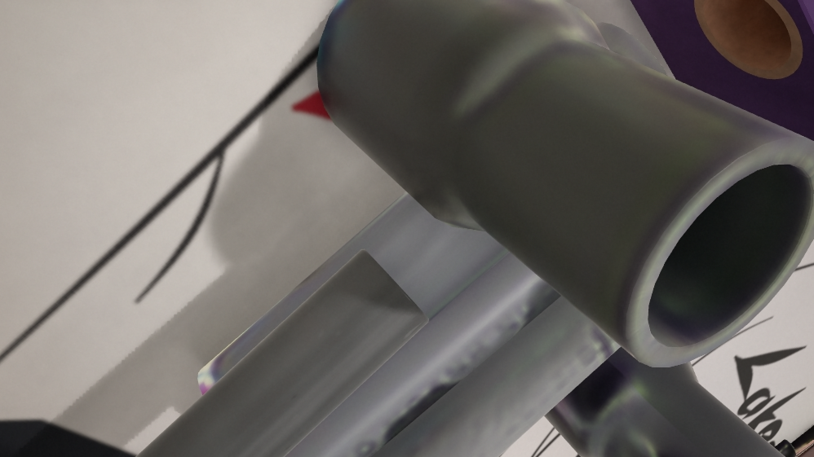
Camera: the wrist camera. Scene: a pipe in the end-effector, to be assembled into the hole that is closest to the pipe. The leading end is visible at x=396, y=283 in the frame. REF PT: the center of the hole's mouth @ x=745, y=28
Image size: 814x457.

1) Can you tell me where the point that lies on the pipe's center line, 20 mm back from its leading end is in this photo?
x=320, y=354

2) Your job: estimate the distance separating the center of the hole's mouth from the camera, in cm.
15.3 cm

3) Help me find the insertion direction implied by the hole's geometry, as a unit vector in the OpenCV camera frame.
[0.76, -0.66, 0.02]

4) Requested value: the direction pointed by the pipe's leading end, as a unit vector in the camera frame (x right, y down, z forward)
[0.73, -0.68, 0.06]

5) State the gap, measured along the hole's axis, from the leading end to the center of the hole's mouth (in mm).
83.5

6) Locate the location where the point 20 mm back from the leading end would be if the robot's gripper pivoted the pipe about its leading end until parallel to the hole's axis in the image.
x=319, y=351

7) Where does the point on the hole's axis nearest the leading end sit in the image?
x=420, y=311

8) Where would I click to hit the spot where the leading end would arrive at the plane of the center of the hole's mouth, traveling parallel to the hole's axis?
x=714, y=8

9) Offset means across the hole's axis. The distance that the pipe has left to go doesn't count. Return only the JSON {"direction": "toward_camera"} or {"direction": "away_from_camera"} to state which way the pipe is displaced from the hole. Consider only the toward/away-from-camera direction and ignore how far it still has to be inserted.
{"direction": "away_from_camera"}

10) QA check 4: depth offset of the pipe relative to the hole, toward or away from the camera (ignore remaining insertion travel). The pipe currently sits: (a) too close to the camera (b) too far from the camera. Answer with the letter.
b

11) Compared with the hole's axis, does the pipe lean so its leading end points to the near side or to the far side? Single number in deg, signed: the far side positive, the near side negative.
2

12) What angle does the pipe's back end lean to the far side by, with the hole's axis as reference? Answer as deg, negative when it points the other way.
-2

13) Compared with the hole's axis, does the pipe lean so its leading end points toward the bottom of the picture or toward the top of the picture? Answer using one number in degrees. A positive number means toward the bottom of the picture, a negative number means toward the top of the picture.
-2

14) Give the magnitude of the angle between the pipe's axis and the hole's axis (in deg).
3
